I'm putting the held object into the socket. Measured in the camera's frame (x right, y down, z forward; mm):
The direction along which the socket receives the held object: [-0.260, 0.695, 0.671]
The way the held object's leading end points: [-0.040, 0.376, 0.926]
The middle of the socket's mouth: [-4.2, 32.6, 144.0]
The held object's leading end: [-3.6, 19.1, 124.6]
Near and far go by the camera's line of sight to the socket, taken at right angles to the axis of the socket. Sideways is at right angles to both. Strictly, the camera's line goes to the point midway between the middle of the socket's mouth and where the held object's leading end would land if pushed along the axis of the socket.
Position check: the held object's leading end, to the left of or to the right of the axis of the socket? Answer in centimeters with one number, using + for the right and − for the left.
-0.37

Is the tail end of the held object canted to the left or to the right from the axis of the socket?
Left

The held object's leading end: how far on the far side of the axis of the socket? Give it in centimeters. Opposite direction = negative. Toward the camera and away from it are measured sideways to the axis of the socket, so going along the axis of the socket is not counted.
-0.60

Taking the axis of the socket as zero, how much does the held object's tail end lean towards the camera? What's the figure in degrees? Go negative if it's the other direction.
26.5
